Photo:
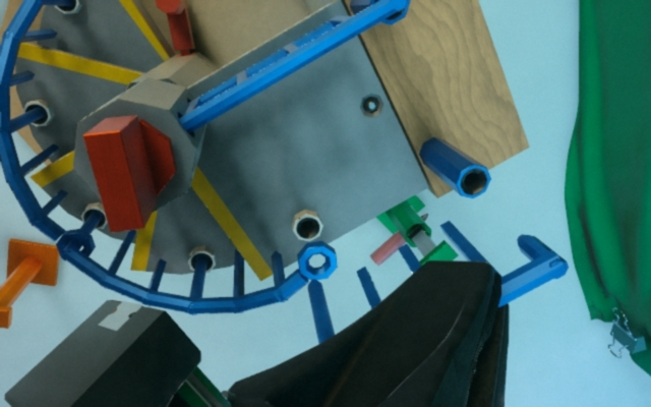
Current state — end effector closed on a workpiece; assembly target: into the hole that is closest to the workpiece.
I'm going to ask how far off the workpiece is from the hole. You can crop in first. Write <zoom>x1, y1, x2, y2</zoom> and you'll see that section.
<zoom>250, 220, 370, 340</zoom>
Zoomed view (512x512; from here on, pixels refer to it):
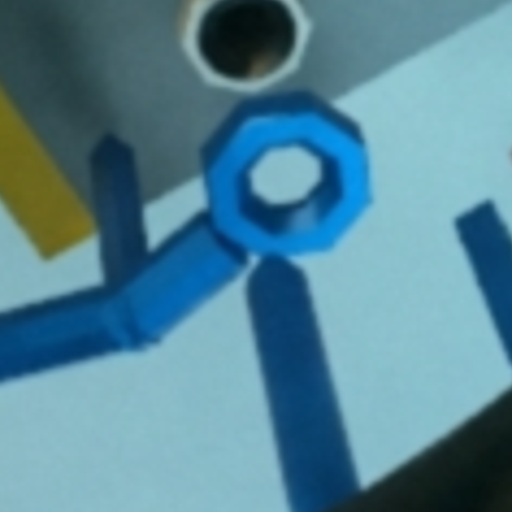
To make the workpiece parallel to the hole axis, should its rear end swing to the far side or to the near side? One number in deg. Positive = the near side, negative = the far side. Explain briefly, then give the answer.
If it were straight, the workpiece would be seen about 33° from end-on
It's seen about 33° from end-on
Its rear end leans 33 - 33 = 0°
Final answer: 0
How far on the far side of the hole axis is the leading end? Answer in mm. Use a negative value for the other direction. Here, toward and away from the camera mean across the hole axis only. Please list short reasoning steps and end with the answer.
Leading end at (271, 264), hole at (289, 186)
Gap along the axis ≈ 7.1 mm
Pushed straight in, it lands at (261, 226)
Its miss has a component of 31.0 px to the far side
Scale that way ≈ 8.77 px/mm
Offset = 31.0 / 8.77 = 3.5 mm
Final answer: 3.5
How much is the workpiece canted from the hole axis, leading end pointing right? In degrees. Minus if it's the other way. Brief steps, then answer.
Leading end at (271, 264)
30 mm back along its center line: (316, 460)
If it were straight, that would be at (320, 460)
The difference has a component of 4.6 px left
At about 12.29 px/mm, that's 4.6 / 12.29 = 0.4 mm
Its rear end leans asin(0.4 / 30) = 1° that way, so its leading end points right
Final answer: 1
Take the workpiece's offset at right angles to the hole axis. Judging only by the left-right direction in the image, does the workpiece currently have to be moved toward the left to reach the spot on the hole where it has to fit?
No
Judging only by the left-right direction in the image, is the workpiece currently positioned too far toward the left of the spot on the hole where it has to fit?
Yes
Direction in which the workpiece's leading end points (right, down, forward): [-0.15, -0.38, 0.91]
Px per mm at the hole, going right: 10.2
